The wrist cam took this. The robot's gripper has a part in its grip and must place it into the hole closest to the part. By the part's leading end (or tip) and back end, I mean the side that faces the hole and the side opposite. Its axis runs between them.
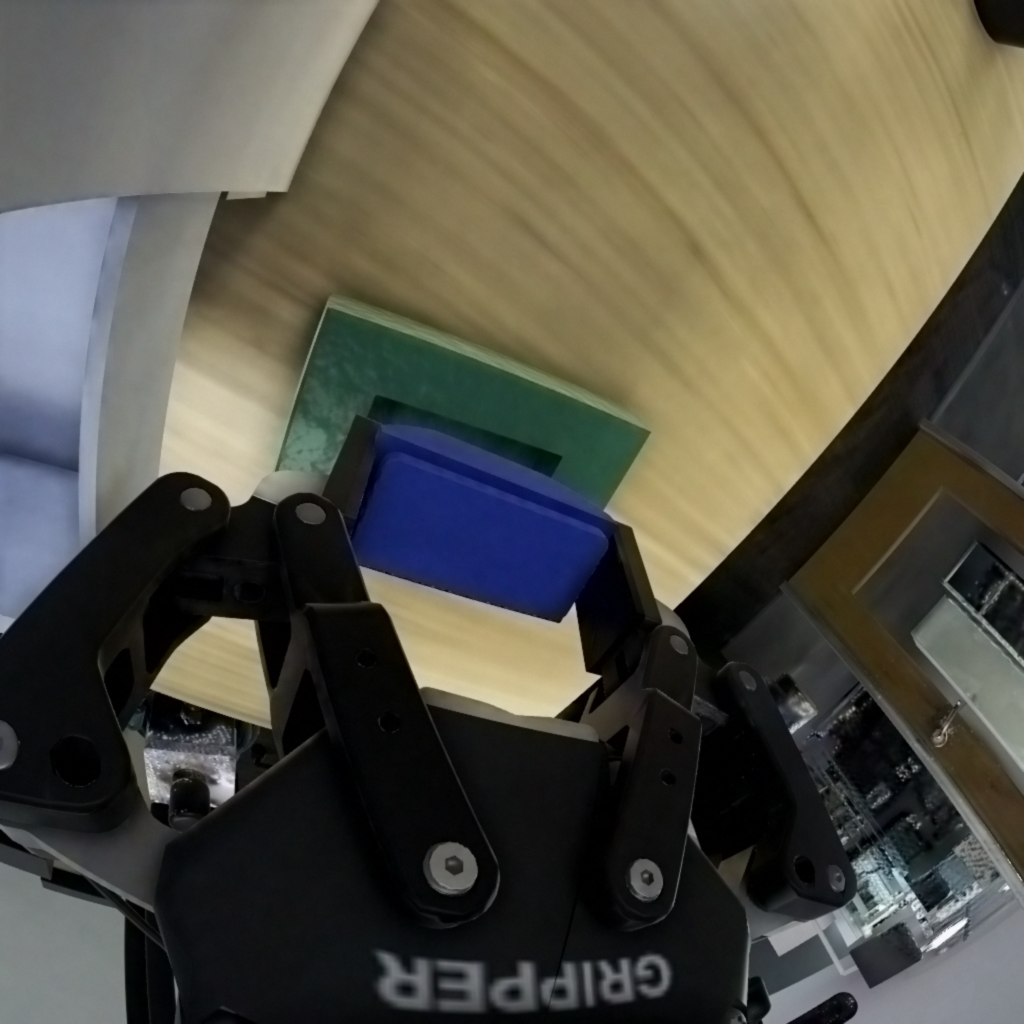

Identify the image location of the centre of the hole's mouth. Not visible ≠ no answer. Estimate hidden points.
(454,471)

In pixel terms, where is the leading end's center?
(467,506)

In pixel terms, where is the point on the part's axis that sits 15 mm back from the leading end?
(478,532)

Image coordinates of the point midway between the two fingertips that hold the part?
(483,491)

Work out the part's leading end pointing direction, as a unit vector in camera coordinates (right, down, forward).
[-0.24, -0.43, 0.87]

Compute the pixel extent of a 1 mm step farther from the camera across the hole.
2.7

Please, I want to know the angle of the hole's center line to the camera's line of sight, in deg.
32

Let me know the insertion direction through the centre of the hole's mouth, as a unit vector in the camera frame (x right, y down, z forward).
[-0.28, -0.55, 0.79]

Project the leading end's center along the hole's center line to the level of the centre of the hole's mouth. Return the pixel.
(450,460)

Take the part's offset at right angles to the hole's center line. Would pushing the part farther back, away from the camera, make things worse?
No

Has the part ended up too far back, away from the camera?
No

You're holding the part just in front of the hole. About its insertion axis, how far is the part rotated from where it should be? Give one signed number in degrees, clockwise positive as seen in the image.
+3°

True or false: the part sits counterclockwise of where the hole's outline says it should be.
False.

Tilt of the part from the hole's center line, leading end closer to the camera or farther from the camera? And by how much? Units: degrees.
8° farther

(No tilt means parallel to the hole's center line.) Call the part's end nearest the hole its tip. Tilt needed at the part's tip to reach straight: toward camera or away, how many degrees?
Toward, 8°

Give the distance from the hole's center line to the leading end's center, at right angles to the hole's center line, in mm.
4.3
